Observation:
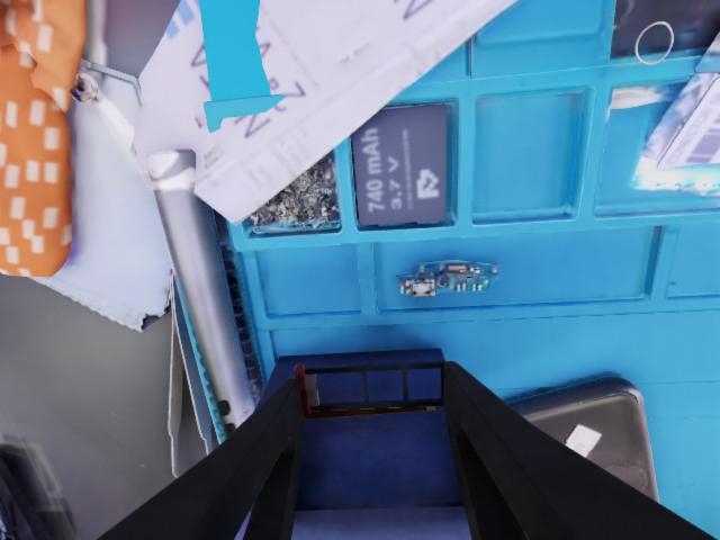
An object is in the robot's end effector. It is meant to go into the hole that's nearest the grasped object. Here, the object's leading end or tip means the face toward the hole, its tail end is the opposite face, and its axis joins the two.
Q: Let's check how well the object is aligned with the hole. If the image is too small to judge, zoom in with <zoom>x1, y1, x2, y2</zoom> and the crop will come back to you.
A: <zoom>270, 220, 580, 530</zoom>
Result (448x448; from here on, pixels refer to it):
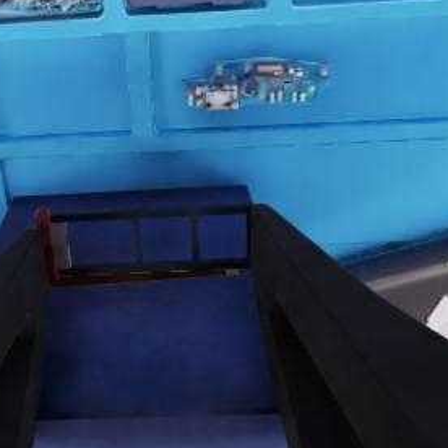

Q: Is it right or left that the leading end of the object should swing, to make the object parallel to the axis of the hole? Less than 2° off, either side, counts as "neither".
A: neither

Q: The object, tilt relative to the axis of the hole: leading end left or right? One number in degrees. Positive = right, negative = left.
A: 0

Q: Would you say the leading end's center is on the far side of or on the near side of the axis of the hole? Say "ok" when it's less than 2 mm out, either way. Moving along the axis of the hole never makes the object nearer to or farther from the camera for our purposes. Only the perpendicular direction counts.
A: near side

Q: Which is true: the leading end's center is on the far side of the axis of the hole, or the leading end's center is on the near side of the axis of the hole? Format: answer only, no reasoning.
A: near side

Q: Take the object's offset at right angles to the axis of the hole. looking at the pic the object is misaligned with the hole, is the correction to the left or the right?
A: to the left

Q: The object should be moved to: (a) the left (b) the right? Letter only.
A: a

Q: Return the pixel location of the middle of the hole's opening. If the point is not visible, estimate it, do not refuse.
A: (133, 279)

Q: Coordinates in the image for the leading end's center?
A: (149, 277)

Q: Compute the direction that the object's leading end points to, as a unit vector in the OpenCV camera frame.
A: [0.07, 0.95, 0.31]

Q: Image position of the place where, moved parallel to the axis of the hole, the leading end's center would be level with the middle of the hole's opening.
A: (152, 320)
